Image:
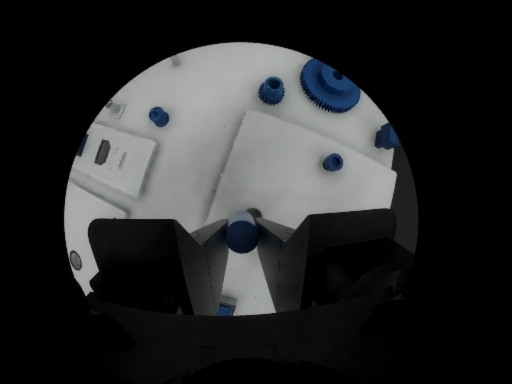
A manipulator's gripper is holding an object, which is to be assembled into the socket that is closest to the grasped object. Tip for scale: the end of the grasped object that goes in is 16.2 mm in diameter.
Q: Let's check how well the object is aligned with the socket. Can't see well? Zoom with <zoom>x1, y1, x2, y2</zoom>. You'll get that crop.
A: <zoom>190, 180, 290, 280</zoom>
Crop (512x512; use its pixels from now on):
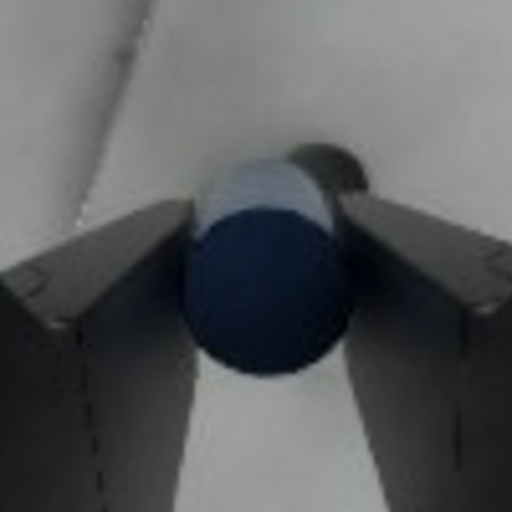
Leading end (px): (267, 215)
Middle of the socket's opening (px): (319, 202)
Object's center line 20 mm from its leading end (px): (266, 238)
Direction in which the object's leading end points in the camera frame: [-0.07, 0.01, 1.00]
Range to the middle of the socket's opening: 14.4 cm
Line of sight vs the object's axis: 8 degrees
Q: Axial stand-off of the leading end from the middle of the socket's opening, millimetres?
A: Unclear when looking along the axis: about 0 to 10 mm. A look from the side would help.
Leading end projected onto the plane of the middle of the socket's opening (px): (267, 212)
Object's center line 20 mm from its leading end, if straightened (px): (266, 233)
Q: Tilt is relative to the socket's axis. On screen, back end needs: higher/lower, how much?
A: Higher, 2°
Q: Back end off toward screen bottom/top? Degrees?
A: Toward screen bottom, 2°
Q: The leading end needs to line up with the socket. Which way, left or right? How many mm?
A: Right, 7.5 mm
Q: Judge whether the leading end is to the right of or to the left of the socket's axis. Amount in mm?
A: Left, 7.5 mm
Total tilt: 2 degrees
